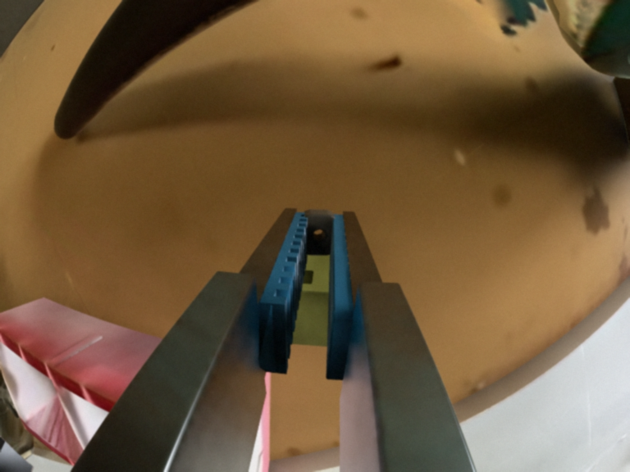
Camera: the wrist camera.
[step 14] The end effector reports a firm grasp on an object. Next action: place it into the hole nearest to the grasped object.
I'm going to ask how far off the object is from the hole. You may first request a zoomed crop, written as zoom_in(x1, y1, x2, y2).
zoom_in(230, 180, 380, 330)
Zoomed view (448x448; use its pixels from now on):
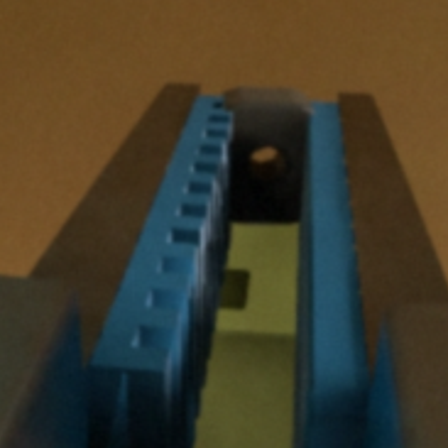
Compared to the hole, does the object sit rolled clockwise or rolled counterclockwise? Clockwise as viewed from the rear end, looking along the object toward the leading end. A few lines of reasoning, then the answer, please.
Across its leading end, its midline runs from (217, 212) to (305, 213)
Matched to the hole, that would run from (217, 209) to (305, 215)
So it's rolled about 8° counterclockwise
=> Counterclockwise
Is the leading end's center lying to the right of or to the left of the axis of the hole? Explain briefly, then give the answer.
Leading end at (261, 212), hole at (203, 286)
Gap along the axis ≈ 14.0 mm
Pushed straight in, it lands at (257, 320)
Its miss has a component of 54.4 px right
Scale that way ≈ 8.75 px/mm
Offset = 54.4 / 8.75 = 6.2 mm
=> Right
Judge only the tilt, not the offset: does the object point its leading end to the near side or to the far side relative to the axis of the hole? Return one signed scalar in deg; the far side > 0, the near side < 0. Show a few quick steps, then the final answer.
Leading end at (261, 212)
10 mm back along its center line: (266, 118)
If it were straight, that would be at (264, 124)
The difference has a component of 6.7 px to the far side
At about 4.35 px/mm, that's 6.7 / 4.35 = 1.5 mm
Its rear end leans asin(1.5 / 10) = 9° that way, so its leading end points to the near side
=> -9
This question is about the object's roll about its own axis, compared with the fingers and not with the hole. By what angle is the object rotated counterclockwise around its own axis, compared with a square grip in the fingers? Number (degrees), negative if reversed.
+8
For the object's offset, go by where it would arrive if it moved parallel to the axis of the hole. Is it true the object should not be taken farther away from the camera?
No
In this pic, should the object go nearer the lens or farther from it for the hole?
Farther
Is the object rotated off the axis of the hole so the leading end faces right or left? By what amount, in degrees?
1° left
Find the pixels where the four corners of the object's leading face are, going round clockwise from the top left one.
(216, 199), (301, 200), (310, 226), (218, 225)
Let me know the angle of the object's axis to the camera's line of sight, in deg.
68
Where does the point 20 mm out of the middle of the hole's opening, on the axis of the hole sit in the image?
(203, 132)
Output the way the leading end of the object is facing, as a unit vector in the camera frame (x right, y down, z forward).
[-0.04, 0.94, 0.33]
